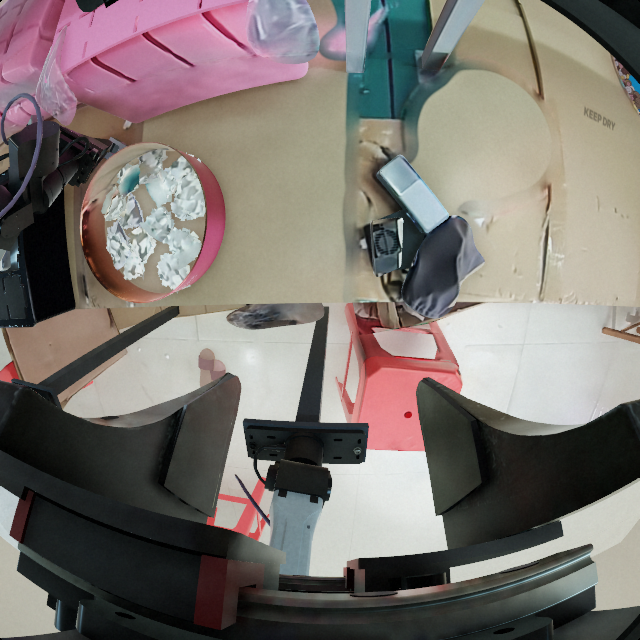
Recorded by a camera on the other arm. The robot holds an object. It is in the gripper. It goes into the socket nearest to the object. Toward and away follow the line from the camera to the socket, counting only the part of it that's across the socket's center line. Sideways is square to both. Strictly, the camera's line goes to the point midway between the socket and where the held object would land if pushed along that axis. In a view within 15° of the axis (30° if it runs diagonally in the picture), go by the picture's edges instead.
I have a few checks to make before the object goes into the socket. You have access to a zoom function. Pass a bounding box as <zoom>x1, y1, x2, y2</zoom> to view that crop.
<zoom>60, 100, 160, 200</zoom>
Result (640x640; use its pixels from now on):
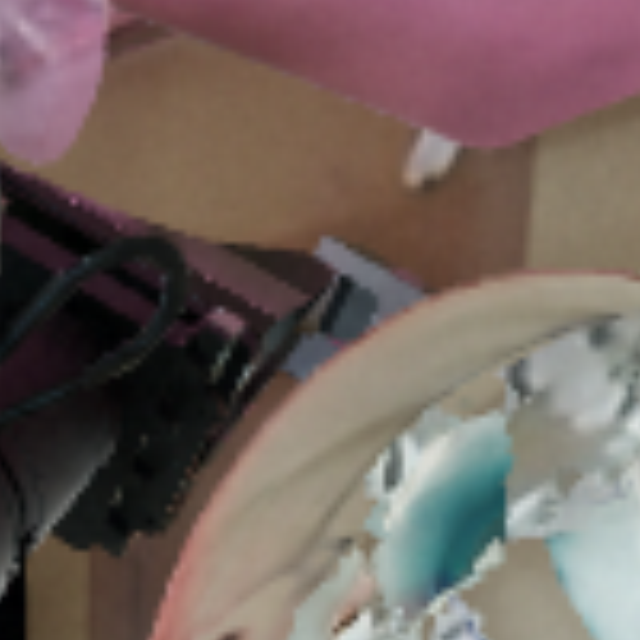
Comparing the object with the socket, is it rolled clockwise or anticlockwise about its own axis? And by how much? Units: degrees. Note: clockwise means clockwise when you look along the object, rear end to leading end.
Hard to tell from this view: somewhere between 18.0° clockwise and 13.0° anticlockwise. A closer look or another angle would help.
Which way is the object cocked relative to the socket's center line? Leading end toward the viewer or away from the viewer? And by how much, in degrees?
Hard to tell from this view: probably between 29.0° toward and 5.0° away. I'd look again from closer, or from another side.
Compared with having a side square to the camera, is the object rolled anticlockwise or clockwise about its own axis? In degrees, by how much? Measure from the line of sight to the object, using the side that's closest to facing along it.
Hard to tell from this view: probably between 17.0° clockwise and 14.0° anticlockwise. I'd look again from closer, or from another side.
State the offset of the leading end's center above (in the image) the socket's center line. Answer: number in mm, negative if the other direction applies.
2
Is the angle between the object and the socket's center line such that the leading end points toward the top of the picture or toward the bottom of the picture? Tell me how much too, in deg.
Unclear from this view: probably between 16.0° up and 17.0° down. A closer look or another angle would help.
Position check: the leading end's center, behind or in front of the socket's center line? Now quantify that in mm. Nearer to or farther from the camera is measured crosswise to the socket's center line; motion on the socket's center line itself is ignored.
Hard to tell from this view: probably between 5 mm in front and 8 mm behind. I'd look again from closer, or from another side.
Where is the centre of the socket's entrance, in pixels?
(346, 314)
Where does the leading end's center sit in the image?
(306, 296)
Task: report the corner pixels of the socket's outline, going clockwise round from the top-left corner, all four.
(340, 272), (383, 298), (353, 356), (311, 330)
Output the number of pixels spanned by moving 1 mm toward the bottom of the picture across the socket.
3.2
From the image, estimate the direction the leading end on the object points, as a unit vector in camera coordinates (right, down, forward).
[0.06, -0.30, 0.95]
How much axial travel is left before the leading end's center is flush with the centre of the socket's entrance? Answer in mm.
Hard to tell from this far: about 0 to 47 mm. A closer look would settle it.
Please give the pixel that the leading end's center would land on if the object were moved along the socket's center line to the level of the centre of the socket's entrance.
(355, 309)
